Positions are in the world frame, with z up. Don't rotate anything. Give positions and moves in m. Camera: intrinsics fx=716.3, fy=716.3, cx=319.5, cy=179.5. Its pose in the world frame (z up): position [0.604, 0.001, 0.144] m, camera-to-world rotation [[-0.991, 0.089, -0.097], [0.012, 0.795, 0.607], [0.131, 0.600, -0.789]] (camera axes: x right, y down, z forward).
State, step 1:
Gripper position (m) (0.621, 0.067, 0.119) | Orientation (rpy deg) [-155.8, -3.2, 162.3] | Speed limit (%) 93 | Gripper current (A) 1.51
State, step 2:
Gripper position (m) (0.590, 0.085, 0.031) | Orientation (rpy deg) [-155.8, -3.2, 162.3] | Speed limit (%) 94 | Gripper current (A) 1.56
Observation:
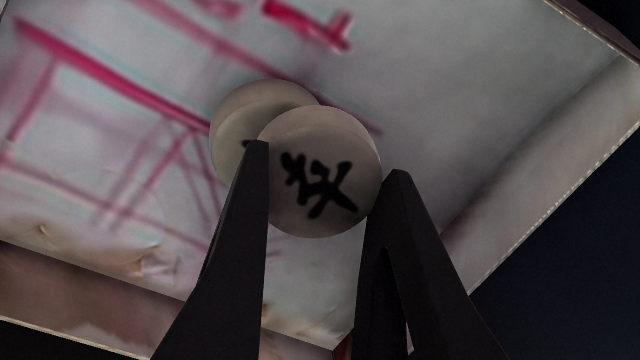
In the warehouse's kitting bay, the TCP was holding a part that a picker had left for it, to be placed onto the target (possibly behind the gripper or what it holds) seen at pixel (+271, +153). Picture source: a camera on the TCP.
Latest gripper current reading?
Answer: 1.56 A

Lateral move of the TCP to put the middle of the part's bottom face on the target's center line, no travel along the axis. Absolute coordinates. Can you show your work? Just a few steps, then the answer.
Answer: Now at (0.590, 0.085, 0.031)
Move by (0.008, 0.001, 0.000)
x: 0.590 + 0.008 = 0.598
y: 0.085 + 0.001 = 0.086
z: 0.031 + 0.000 = 0.031
Final answer: (0.598, 0.086, 0.031)

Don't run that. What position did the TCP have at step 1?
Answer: (0.621, 0.067, 0.119)

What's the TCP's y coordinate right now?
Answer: 0.085

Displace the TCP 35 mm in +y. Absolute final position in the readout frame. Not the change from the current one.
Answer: (0.590, 0.120, 0.031)
